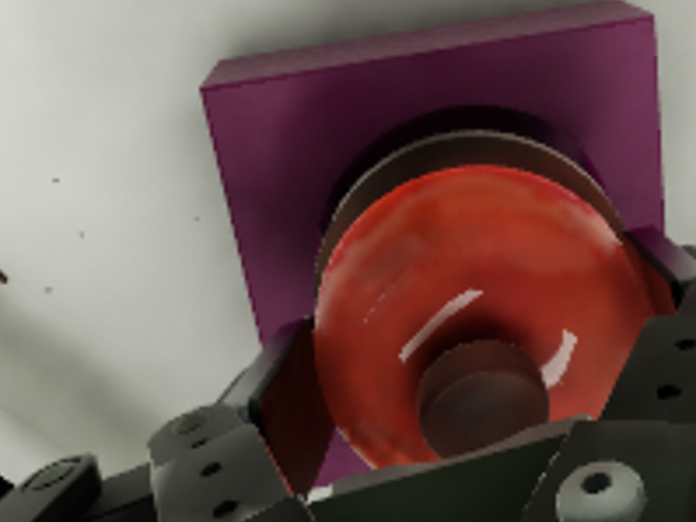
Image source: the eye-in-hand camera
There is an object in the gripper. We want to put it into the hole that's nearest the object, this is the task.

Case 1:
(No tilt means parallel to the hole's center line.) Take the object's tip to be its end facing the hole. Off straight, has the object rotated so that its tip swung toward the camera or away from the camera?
Away from the camera

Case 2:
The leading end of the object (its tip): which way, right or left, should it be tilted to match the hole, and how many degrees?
Left, 5°

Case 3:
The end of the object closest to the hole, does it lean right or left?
It leans right.

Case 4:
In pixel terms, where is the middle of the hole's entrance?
[468, 247]

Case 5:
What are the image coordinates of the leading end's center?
[475, 284]

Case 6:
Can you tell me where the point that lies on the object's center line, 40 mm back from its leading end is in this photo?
[485, 390]

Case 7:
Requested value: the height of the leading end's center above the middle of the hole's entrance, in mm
15.9 mm

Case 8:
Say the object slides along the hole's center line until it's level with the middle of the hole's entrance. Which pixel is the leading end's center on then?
[464, 248]

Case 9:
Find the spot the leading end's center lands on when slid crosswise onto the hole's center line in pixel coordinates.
[479, 283]

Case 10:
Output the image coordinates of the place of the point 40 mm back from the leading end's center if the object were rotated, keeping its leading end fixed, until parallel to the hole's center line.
[514, 416]

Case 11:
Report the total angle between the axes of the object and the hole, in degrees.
11°
